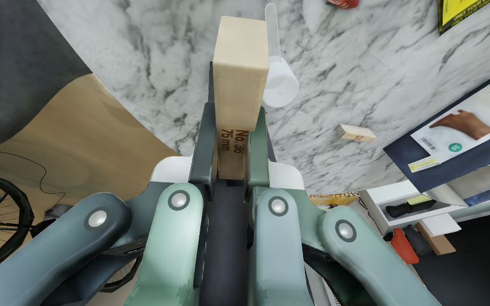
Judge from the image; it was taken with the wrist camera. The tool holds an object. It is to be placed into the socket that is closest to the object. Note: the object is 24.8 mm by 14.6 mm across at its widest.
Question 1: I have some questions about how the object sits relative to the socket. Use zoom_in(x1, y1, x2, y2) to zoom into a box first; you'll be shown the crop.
zoom_in(140, 0, 370, 230)
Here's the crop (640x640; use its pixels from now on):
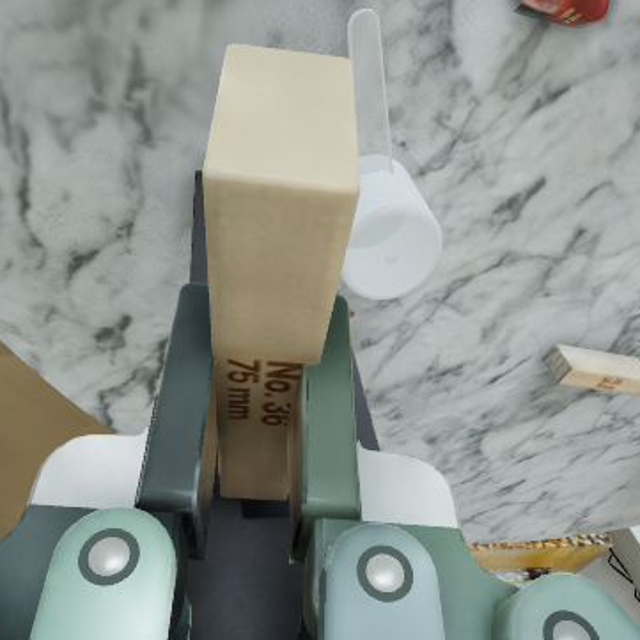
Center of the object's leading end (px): (257, 449)
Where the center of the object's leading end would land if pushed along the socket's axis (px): (255, 465)
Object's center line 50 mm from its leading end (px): (271, 286)

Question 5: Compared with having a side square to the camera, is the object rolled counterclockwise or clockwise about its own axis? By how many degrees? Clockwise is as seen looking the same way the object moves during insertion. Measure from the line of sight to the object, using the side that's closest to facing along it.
Counterclockwise, 1°
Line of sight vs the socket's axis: 36°
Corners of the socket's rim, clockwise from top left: (238, 421), (307, 420), (323, 515), (242, 519)
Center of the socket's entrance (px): (277, 465)
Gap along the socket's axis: 6 mm
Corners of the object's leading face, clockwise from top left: (229, 402), (290, 406), (287, 502), (219, 498)
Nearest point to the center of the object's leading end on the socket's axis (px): (279, 450)

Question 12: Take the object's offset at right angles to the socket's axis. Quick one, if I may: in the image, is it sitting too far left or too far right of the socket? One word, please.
left
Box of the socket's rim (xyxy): [238, 420, 323, 519]

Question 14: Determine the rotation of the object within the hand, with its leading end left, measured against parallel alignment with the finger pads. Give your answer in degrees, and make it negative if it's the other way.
0

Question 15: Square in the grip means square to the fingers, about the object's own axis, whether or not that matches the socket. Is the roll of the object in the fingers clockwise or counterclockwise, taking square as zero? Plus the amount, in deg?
0°

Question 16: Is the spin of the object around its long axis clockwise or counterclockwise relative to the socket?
Clockwise

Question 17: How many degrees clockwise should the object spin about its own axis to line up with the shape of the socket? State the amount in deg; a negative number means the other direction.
-6

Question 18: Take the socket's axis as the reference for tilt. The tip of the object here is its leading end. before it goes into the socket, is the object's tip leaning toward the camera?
no

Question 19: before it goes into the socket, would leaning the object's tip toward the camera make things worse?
no
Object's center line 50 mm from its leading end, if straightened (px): (270, 250)
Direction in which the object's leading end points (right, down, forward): [-0.10, 0.51, 0.85]
